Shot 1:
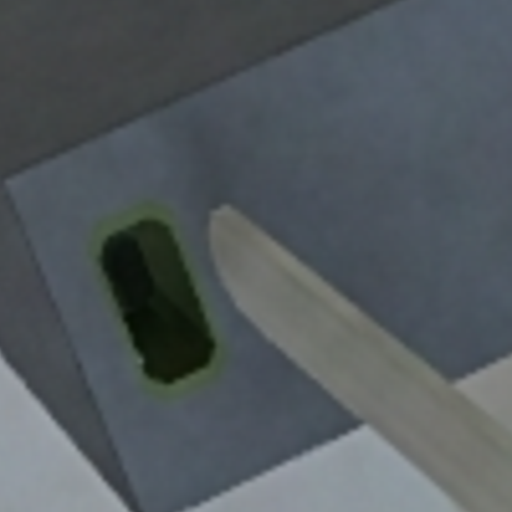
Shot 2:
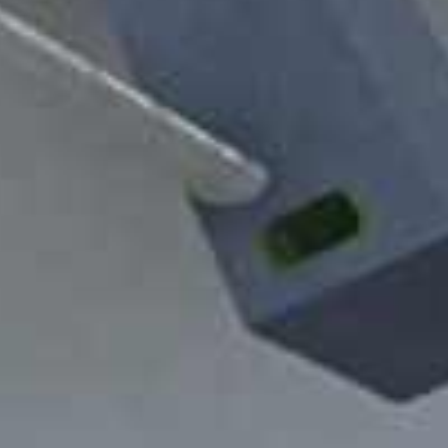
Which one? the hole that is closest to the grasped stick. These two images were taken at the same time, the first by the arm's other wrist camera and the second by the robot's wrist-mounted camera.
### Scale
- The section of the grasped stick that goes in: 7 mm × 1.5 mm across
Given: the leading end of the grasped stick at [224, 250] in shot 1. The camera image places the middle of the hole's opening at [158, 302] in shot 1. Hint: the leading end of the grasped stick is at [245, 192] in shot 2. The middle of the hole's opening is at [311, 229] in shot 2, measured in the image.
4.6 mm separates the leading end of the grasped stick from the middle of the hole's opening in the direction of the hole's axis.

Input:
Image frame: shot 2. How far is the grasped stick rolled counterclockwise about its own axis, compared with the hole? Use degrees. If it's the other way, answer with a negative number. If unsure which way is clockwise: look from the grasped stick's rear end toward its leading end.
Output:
-4

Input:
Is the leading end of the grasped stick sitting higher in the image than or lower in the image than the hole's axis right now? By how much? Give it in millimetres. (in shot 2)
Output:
0.0 mm

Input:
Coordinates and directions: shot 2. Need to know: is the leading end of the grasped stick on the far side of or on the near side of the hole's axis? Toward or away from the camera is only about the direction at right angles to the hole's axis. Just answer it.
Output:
far side

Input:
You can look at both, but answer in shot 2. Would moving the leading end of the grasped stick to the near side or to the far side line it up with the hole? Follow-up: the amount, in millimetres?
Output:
near side, 5.0 mm
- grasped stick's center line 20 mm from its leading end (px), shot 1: [344, 352]
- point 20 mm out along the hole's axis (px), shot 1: [264, 407]
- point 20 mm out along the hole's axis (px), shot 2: [215, 175]
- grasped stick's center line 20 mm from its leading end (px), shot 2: [147, 134]
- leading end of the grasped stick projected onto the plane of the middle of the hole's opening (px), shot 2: [267, 204]
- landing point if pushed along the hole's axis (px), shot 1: [200, 228]
